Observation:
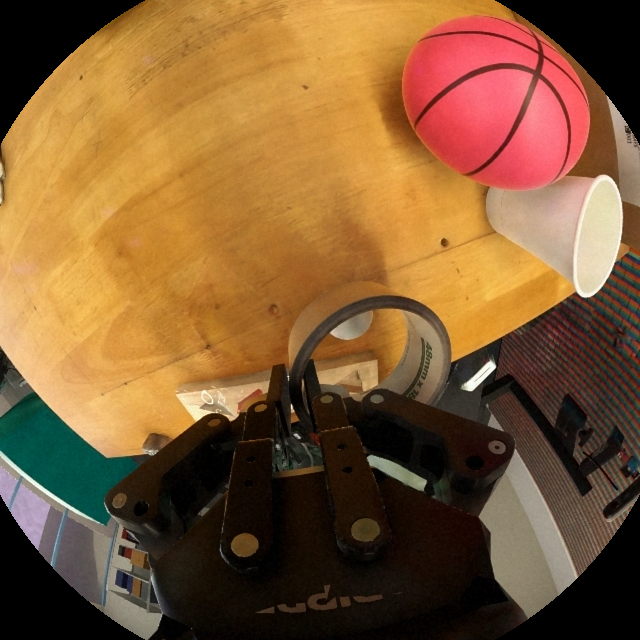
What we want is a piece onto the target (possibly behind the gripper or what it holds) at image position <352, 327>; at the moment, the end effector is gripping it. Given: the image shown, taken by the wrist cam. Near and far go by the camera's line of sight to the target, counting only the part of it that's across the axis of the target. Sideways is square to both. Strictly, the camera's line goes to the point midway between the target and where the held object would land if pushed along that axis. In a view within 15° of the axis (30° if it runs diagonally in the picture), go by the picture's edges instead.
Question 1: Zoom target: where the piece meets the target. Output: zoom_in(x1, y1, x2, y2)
zoom_in(270, 200, 500, 430)
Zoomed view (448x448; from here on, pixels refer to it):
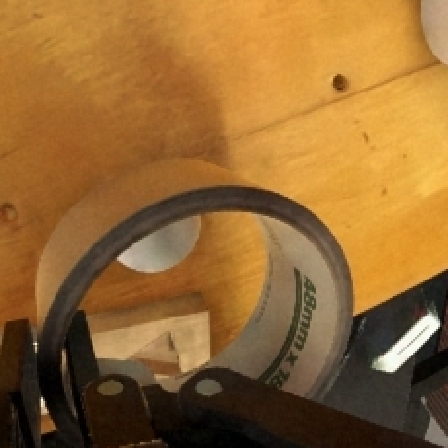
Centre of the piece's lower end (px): [167, 287]
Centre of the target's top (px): [160, 248]
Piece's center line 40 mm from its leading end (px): [204, 342]
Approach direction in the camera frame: [-0.10, -0.52, 0.85]
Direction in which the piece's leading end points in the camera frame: [-0.14, -0.29, 0.95]
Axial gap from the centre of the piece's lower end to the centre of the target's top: 0.0139 m
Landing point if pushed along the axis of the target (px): [159, 265]

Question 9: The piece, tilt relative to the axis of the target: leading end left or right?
Left

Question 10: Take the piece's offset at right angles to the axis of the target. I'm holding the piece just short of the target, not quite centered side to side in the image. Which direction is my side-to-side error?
Leftward.

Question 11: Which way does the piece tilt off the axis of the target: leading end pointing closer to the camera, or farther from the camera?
Farther

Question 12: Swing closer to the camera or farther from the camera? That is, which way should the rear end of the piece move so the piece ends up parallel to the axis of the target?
Farther

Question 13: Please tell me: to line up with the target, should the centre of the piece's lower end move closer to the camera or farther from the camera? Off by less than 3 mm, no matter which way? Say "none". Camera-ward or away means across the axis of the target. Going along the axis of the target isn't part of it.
Closer

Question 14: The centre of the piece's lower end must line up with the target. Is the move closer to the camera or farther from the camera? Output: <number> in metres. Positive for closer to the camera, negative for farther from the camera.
0.0071
